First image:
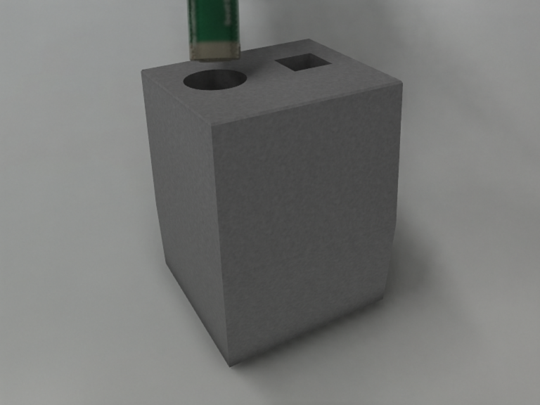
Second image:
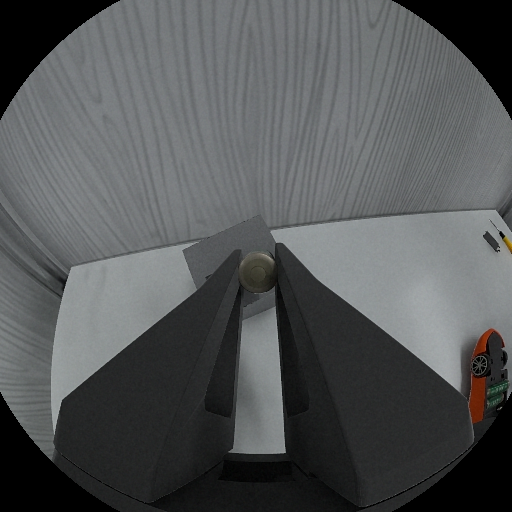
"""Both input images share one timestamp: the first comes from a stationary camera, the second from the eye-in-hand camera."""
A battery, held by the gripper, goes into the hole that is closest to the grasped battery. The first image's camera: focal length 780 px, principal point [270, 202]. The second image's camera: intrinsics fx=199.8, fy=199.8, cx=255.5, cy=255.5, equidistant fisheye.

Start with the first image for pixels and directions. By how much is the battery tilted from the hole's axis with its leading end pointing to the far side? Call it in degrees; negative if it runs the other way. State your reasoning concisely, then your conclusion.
If it were straight, the battery would be seen about 73° from end-on
It's seen about 92° from end-on
Its tail end leans 92 - 73 = 19° to the far side, so its leading end points to the near side
Answer: -19

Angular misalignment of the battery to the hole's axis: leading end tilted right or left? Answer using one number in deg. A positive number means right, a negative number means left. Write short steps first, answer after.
Leading end at [215, 61]
10 mm back along its center line: [213, 24]
If it were straight, that would be at [212, 25]
The difference has a component of 1.0 px right
At about 3.73 px/mm, that's 1.0 / 3.73 = 0.3 mm
Its tail end leans asin(0.3 / 10) = 2° that way, so its leading end points left
Answer: -2
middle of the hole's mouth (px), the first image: [215, 79]
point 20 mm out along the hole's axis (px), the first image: [210, 6]
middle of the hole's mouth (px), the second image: [260, 262]
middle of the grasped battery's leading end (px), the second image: [259, 260]
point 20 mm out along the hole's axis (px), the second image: [260, 253]
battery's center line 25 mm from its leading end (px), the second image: [259, 265]
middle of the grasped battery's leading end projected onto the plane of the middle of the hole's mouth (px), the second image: [259, 262]
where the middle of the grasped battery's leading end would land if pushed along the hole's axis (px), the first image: [216, 79]
